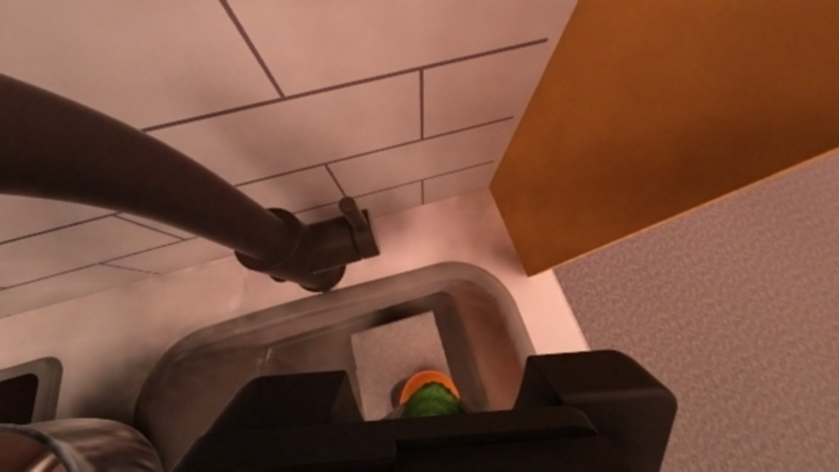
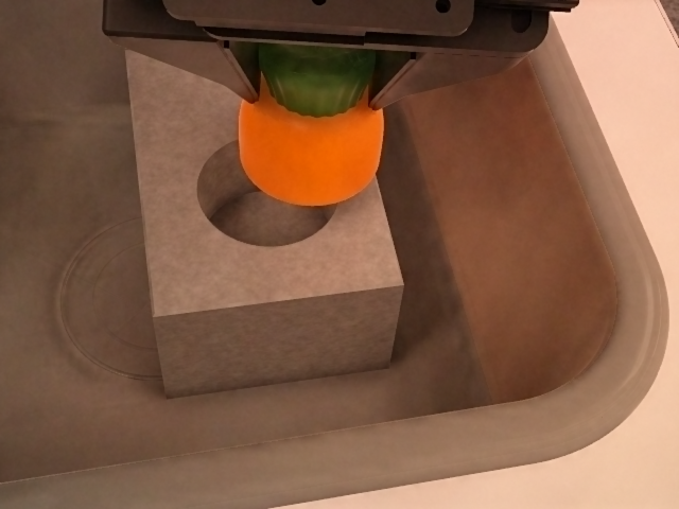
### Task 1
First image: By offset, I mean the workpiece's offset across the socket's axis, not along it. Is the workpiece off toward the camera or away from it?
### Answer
toward

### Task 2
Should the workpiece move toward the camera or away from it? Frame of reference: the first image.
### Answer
away

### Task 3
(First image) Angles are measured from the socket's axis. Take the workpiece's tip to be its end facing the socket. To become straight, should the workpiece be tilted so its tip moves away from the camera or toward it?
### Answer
It should be tilted so its tip moves toward the camera.

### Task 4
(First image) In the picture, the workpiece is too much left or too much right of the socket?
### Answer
Too much right

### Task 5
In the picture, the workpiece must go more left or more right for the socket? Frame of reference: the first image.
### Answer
More left

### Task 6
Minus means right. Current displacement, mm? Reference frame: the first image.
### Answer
-10.1 mm
